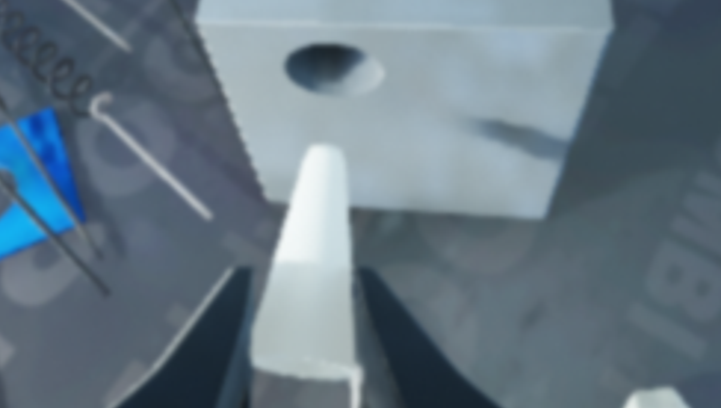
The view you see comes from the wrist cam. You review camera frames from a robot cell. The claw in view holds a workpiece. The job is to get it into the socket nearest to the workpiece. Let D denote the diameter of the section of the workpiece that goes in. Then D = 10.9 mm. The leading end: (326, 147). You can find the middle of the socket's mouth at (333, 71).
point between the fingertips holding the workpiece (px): (302, 301)
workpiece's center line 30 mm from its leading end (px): (303, 343)
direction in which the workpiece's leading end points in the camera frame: [0.12, -0.85, 0.51]
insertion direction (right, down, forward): [0.12, -0.84, 0.54]
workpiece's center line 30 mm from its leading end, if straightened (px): (305, 342)
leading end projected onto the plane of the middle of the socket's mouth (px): (333, 79)

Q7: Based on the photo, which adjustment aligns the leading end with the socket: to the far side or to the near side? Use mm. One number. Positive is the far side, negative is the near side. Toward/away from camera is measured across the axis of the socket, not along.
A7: -2.5

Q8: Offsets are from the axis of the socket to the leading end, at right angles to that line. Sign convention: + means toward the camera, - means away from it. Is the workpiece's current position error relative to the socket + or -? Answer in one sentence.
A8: The error is -.

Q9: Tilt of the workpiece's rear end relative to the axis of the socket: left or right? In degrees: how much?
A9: 0°

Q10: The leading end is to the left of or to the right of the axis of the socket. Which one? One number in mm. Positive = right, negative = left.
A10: +0.3
